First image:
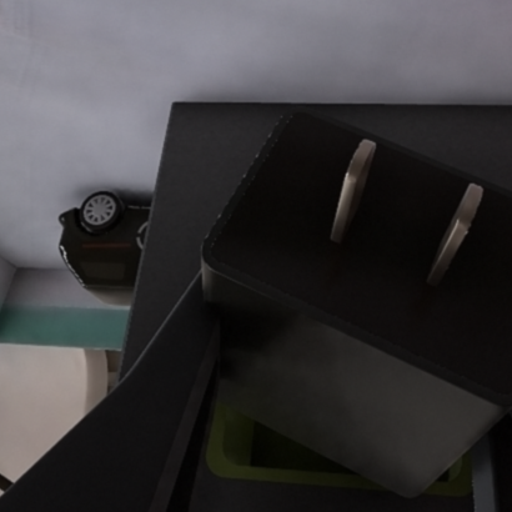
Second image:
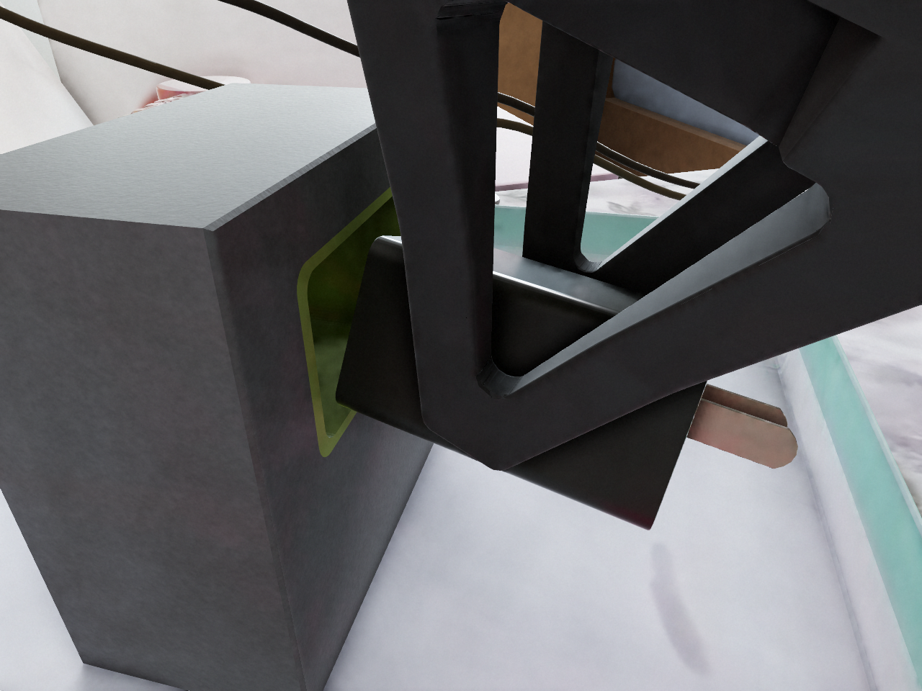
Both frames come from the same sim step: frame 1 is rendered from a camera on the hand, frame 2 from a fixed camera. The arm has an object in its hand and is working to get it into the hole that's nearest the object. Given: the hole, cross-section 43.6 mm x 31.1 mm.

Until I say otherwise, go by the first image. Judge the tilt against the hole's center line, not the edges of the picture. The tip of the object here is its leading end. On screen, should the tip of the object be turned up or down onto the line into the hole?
up
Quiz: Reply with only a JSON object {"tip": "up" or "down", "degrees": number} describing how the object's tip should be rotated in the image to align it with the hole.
{"tip": "up", "degrees": 7}
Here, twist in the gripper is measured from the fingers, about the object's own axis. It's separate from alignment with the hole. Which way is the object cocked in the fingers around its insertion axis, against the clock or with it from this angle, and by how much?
With the clock, 19°
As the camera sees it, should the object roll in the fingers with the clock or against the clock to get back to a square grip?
against the clock
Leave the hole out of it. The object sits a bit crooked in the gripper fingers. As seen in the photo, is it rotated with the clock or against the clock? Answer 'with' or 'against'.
with
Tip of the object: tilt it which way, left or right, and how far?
11° to the right
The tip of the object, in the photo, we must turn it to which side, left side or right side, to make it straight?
right
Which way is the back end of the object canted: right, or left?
It's canted right.
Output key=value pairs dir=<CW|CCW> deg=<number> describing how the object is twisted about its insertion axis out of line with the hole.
dir=CW deg=20
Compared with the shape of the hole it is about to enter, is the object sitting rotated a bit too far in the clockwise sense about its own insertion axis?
Yes
